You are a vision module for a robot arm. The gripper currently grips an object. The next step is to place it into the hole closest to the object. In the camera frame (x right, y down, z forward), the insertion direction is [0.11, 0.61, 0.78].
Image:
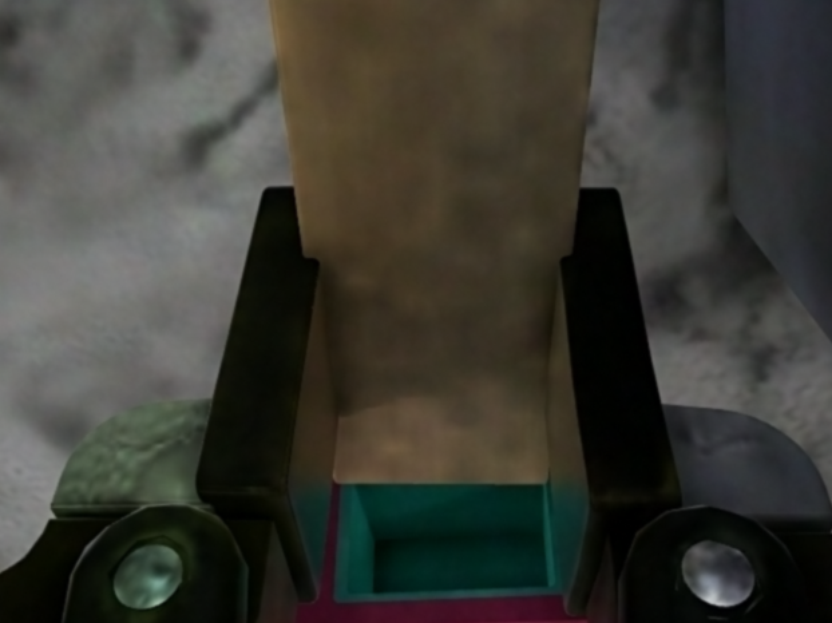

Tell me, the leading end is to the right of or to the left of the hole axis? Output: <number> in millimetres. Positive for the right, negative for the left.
1.0

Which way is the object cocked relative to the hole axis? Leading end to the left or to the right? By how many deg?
left, 6°

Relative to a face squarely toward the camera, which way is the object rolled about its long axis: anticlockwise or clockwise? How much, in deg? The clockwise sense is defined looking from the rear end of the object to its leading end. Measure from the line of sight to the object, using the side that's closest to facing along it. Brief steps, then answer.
Across its leading end, its midline runs from [339, 438] to [542, 439]
Square to the camera, that would run from [339, 440] to [542, 438]
So it's rolled about 1° clockwise
Answer: clockwise, 1°

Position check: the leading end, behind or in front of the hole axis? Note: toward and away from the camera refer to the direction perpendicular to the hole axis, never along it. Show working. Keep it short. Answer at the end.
Leading end at [440, 439], hole at [448, 528]
Gap along the axis ≈ 20.7 mm
Pushed straight in, it lands at [453, 512]
Its miss has a component of 15.4 px away from the viewer
Scale that way ≈ 6.54 px/mm
Offset = 15.4 / 6.54 = 2.4 mm
Answer: behind

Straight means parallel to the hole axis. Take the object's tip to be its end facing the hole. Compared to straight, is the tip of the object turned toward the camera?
Yes

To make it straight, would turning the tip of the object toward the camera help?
No

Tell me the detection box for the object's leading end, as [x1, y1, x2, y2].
[333, 396, 547, 486]

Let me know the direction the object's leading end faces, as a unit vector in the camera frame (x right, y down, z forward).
[0.02, 0.76, 0.65]

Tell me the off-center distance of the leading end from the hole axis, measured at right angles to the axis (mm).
2.6 mm
